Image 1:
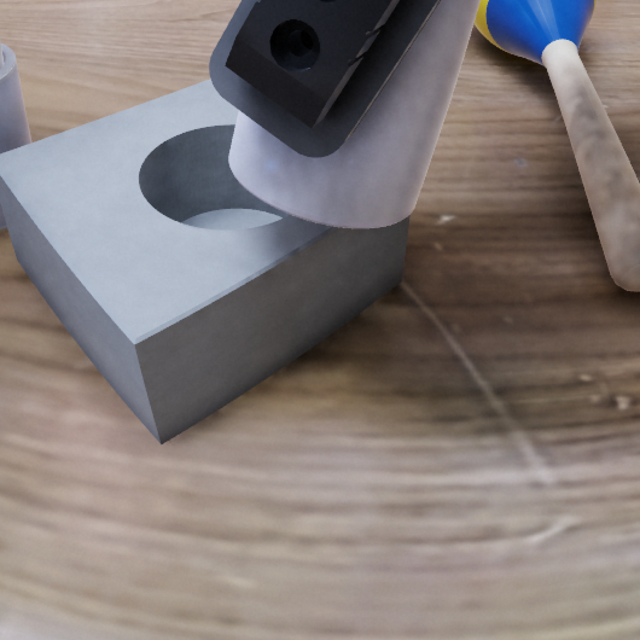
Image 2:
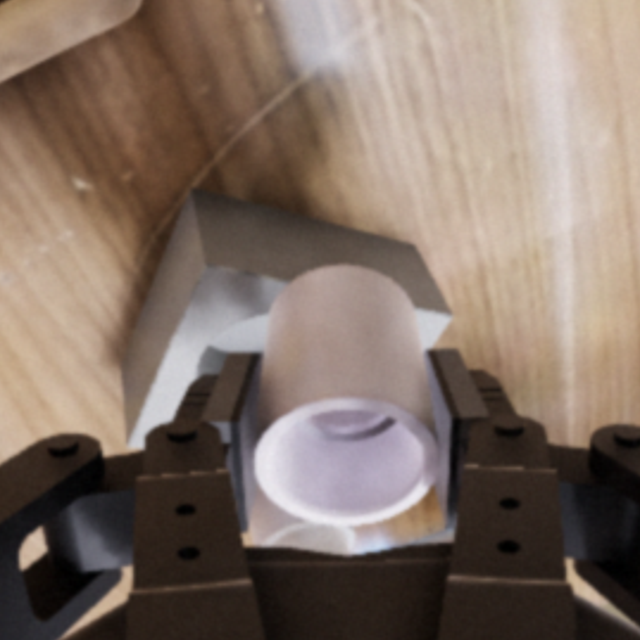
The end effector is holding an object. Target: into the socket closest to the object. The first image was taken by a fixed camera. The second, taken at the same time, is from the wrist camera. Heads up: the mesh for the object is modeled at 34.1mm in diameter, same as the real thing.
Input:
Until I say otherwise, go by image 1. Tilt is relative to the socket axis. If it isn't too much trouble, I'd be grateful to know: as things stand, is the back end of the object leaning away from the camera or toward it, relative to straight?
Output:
Away
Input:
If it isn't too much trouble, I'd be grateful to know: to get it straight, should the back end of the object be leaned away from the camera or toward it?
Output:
Toward
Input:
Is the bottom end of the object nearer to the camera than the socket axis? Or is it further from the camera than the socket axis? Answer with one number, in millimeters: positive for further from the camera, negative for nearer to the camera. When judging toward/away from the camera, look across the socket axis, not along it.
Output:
-24.2
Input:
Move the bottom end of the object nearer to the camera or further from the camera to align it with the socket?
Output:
further
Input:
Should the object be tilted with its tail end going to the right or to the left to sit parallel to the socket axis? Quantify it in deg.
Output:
left, 13°
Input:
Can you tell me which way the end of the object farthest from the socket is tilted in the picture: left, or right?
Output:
Right
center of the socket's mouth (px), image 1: (228, 171)
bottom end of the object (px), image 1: (322, 178)
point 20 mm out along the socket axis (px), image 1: (224, 91)
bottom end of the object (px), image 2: (342, 328)
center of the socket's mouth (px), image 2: (271, 369)
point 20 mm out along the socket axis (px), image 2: (286, 427)
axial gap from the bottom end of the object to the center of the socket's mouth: 15.6 mm
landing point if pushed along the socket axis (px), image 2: (325, 284)
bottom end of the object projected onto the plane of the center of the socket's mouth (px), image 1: (320, 243)
